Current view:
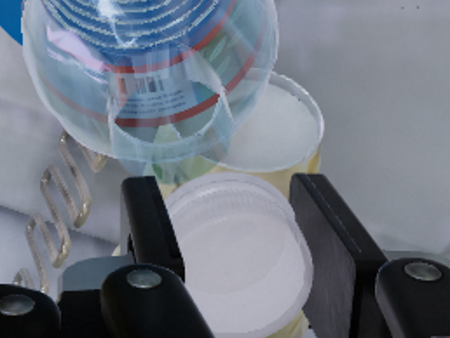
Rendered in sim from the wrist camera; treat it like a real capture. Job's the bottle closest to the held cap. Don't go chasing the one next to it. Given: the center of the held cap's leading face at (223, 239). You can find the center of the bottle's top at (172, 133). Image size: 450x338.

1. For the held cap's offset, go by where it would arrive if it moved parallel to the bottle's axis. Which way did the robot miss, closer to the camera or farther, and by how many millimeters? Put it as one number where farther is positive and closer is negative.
+16.4 mm

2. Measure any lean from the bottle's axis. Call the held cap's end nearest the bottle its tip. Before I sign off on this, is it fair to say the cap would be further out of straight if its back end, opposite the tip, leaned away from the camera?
No

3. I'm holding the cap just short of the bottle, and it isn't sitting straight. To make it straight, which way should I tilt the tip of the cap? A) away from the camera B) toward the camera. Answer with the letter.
B

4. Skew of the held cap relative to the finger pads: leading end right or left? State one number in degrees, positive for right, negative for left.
0

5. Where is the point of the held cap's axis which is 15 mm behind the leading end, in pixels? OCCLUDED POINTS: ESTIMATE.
(239, 282)

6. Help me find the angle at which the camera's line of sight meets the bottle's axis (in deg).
30°

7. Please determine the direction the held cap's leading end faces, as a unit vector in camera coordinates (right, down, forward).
[-0.03, -0.33, 0.94]

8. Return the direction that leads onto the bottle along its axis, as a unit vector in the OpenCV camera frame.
[-0.03, -0.44, 0.90]

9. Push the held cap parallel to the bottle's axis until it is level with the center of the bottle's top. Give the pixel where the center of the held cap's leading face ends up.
(210, 195)
